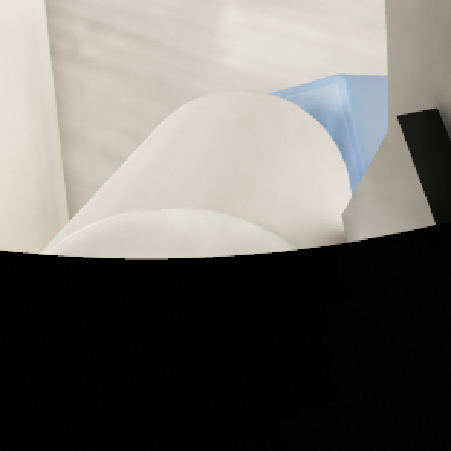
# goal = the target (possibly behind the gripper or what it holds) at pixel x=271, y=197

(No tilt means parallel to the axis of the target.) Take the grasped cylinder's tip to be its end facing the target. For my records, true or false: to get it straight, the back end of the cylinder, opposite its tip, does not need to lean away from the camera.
False
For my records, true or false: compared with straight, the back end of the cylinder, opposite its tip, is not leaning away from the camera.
True
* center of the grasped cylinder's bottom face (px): (240,198)
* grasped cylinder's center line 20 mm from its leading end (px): (231,226)
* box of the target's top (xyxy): [161, 70, 392, 316]
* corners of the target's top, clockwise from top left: (161,121), (343,70), (392,280), (203,316)
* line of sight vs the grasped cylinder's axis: 10°
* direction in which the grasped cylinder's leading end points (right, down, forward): [0.12, -0.11, 0.99]
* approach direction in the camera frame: [0.51, -0.01, 0.86]
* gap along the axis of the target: 9.9 mm
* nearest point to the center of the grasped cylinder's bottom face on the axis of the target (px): (239,201)
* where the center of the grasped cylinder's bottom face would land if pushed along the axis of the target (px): (272,193)
